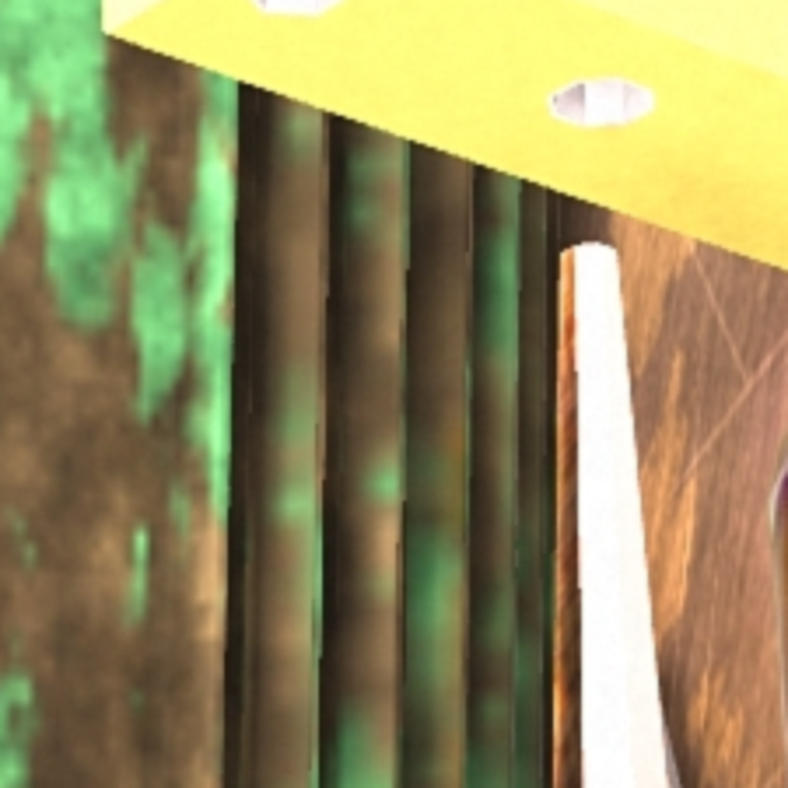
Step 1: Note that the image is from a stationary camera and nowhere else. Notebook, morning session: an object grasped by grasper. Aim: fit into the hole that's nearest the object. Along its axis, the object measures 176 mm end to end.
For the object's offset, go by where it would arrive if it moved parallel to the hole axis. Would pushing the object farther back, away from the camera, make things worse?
No

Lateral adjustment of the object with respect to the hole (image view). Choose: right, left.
Right

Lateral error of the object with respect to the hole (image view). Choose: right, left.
Left
